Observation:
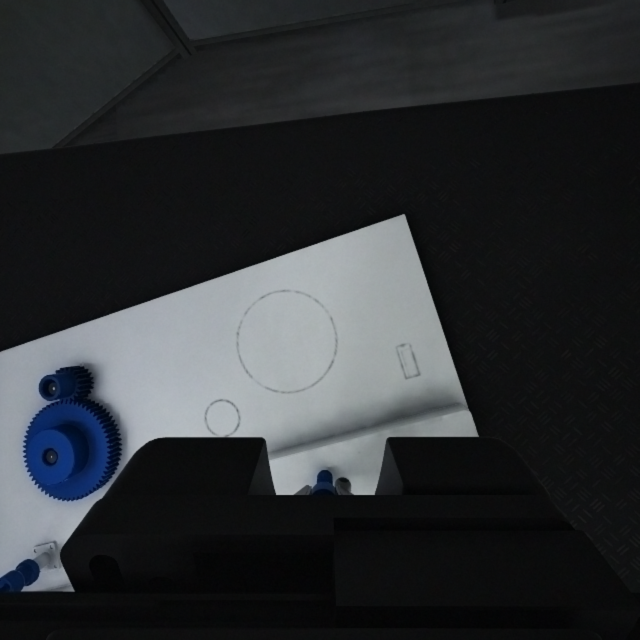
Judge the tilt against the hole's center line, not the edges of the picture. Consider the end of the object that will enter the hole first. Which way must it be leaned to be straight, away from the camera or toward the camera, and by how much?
Toward the camera, 3°
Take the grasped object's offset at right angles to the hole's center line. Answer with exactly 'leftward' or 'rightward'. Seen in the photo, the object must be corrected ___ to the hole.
rightward
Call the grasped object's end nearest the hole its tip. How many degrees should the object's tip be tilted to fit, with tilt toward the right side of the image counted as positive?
5°
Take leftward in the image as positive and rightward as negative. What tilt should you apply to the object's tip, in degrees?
-5°
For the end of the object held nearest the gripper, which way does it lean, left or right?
right
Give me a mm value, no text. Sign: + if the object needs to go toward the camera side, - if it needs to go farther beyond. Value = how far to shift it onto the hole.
-2.9
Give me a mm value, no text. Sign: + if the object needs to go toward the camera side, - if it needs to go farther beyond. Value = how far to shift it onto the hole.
-2.9
